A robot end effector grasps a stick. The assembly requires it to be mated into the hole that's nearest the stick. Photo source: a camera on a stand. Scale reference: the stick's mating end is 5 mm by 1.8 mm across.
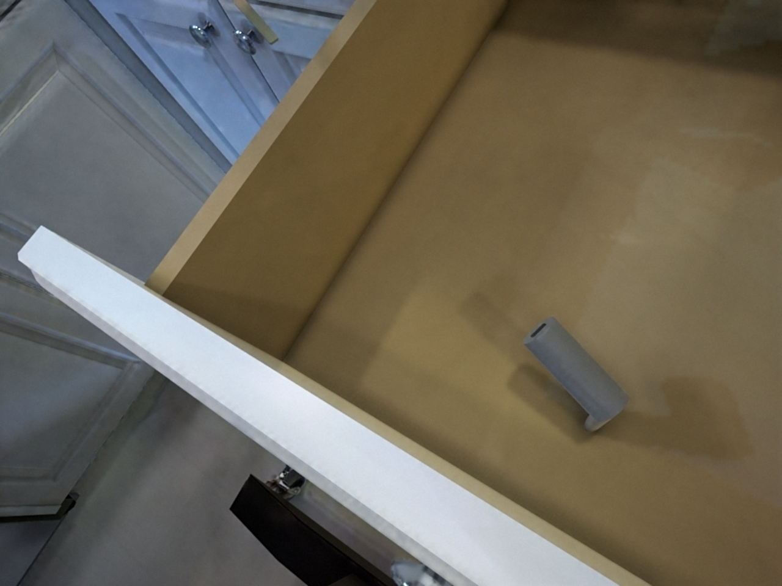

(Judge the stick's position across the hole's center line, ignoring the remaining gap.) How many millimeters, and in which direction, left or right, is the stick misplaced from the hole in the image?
2.9 mm, right

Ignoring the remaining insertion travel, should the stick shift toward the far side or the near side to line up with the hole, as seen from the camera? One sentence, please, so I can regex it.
It should shift toward the near side.

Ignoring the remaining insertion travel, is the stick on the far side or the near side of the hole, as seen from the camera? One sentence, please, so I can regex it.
It is on the far side.

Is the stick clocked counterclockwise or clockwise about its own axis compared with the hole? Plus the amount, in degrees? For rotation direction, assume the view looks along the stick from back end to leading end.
Hard to tell from this view: probably between 14° clockwise and 25° counterclockwise. I'd look again from closer, or from another side.

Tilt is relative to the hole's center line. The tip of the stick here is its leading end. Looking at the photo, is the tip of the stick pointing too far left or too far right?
It's pointing too far left.

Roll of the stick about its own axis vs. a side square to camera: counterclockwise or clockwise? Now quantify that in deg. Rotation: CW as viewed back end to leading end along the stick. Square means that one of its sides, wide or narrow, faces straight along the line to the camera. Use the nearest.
Hard to tell from this view: somewhere between 4° clockwise and 35° counterclockwise. I'd look again from closer, or from another side.

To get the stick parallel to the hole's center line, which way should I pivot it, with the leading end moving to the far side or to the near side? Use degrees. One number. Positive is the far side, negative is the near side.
+6

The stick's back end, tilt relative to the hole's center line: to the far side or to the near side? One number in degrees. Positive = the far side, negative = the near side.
+6

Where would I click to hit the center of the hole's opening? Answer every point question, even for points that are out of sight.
(538, 330)

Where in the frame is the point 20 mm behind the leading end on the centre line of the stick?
(246, 9)

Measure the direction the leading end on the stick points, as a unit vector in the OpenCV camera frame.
[0.63, 0.76, -0.12]

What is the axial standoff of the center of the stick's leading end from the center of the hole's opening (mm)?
163.6 mm

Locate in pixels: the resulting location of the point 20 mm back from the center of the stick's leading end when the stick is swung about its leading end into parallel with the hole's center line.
(243, 8)

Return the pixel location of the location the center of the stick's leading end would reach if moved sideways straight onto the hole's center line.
(265, 41)

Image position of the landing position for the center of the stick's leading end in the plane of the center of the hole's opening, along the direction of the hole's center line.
(541, 323)
